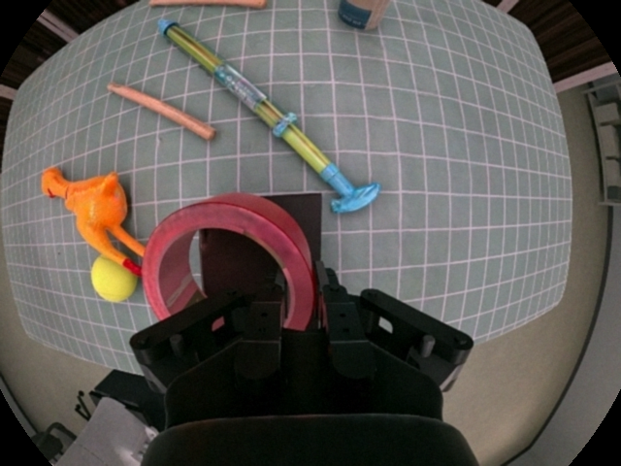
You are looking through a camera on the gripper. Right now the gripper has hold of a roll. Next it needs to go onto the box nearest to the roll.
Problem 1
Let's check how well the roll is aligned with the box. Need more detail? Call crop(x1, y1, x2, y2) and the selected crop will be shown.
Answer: crop(130, 120, 390, 380)
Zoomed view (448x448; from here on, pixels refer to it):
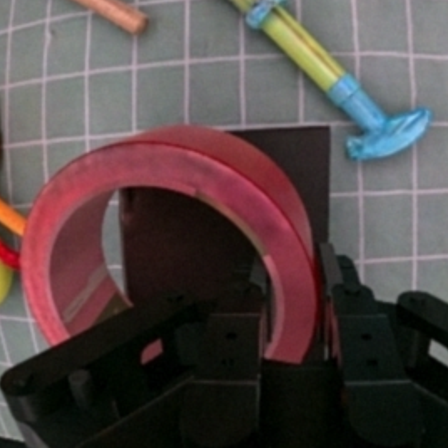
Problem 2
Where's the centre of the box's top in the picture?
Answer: (219, 258)
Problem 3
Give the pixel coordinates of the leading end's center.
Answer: (187, 251)
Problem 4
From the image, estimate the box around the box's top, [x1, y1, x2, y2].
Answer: [115, 129, 331, 370]
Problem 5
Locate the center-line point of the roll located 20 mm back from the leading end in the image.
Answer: (176, 273)
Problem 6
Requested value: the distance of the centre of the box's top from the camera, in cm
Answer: 18.8 cm
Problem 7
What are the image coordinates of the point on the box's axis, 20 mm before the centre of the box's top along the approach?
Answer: (211, 270)
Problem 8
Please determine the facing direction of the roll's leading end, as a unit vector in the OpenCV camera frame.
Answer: [-0.06, -0.28, 0.96]
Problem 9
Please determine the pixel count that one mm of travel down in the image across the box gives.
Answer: 2.1
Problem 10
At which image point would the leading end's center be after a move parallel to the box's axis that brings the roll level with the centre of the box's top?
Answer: (194, 244)
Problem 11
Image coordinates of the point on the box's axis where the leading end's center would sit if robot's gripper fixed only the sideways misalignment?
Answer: (214, 266)
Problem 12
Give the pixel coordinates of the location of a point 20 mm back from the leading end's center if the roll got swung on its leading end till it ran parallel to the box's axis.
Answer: (174, 264)
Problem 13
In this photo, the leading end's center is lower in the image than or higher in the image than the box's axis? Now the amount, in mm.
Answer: 6.2 mm higher
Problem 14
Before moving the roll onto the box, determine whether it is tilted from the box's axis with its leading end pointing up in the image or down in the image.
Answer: Up
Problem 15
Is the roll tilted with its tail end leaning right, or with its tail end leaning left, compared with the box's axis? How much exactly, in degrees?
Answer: 0 degrees
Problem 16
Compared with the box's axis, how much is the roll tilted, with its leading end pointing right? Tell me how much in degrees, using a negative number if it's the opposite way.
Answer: 0
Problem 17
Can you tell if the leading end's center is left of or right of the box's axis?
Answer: Left
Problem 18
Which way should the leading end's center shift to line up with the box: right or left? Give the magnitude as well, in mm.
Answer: 11.6 mm right
